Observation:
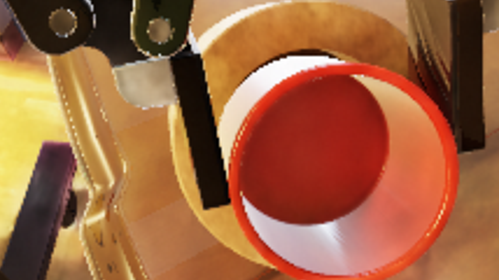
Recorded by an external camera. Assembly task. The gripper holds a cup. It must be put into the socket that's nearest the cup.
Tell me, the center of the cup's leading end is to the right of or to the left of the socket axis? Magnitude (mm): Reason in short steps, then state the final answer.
Leading end at (304, 143), socket at (310, 138)
Gap along the axis ≈ 0.9 mm
Pushed straight in, it lands at (303, 142)
Its miss has a component of 6.6 px left
Scale that way ≈ 3.55 px/mm
Offset = 6.6 / 3.55 = 1.9 mm
So: 1.9 mm left
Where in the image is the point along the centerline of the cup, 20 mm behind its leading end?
(324, 161)
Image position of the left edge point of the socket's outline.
(220, 138)
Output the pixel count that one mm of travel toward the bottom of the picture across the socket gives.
3.5
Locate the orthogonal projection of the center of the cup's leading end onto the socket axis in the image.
(311, 139)
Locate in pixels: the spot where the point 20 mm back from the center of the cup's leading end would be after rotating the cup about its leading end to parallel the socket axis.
(324, 159)
